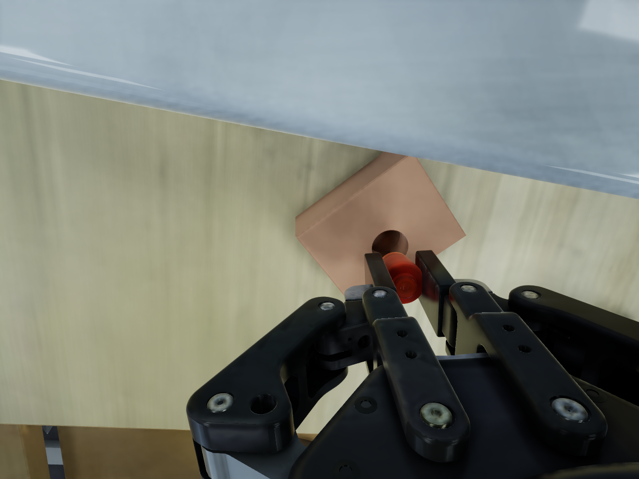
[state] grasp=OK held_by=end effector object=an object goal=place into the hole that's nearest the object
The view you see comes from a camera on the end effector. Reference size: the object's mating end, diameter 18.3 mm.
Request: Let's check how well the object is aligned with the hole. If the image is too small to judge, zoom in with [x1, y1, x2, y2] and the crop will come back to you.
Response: [320, 200, 440, 320]
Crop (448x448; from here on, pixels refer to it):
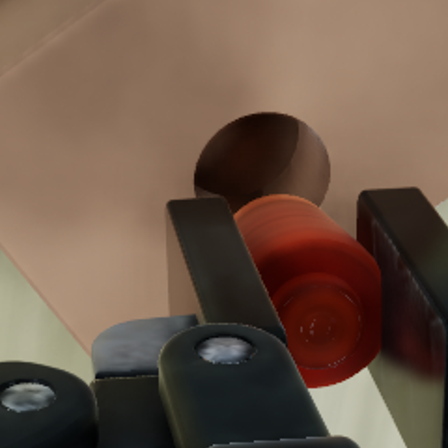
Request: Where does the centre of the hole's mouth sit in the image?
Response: (262,177)
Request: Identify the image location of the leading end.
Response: (277,250)
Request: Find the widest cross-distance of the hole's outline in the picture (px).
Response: 140 px
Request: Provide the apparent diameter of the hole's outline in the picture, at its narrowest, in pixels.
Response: 125 px
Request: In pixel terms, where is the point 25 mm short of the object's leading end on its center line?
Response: (314,318)
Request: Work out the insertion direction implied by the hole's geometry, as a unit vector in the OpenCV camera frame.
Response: [-0.06, -0.34, 0.94]
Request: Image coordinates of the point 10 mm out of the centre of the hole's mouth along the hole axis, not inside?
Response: (280,205)
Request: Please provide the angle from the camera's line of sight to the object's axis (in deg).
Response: 20 degrees
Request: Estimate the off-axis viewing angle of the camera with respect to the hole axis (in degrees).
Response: 25 degrees
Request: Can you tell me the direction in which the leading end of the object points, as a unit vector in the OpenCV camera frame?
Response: [0.02, -0.24, 0.97]
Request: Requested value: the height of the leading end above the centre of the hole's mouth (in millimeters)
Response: 10.7 mm
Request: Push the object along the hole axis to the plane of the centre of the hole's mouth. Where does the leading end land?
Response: (258,219)
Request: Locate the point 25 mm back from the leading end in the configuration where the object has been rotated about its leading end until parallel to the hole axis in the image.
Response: (331,339)
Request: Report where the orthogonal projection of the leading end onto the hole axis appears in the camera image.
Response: (281,207)
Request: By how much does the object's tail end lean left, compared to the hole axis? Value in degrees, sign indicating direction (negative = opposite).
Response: 5
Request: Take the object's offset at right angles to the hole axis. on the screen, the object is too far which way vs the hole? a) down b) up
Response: a
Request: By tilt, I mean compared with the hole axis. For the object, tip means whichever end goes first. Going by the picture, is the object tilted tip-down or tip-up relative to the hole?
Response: tip-down
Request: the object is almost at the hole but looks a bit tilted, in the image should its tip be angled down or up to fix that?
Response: its tip should be angled up.
